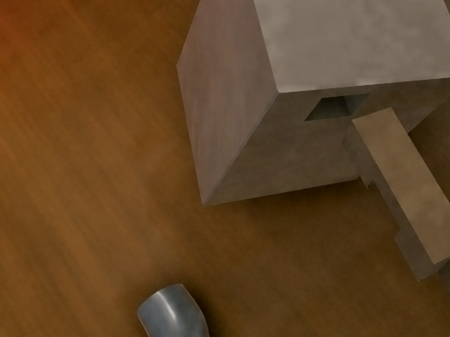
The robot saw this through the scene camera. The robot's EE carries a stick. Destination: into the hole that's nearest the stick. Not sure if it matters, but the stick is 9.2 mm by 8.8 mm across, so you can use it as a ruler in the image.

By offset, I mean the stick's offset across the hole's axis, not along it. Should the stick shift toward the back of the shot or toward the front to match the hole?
Toward the front

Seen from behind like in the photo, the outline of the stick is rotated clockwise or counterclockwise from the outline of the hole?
counterclockwise

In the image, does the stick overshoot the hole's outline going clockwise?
No.

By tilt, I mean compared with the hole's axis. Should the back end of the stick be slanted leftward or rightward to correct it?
It should be slanted leftward.

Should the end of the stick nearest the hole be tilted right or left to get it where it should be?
right

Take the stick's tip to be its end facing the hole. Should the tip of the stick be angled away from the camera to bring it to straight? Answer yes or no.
no

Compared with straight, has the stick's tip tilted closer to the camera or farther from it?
Farther from the camera.

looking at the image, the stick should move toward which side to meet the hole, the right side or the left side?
the left side
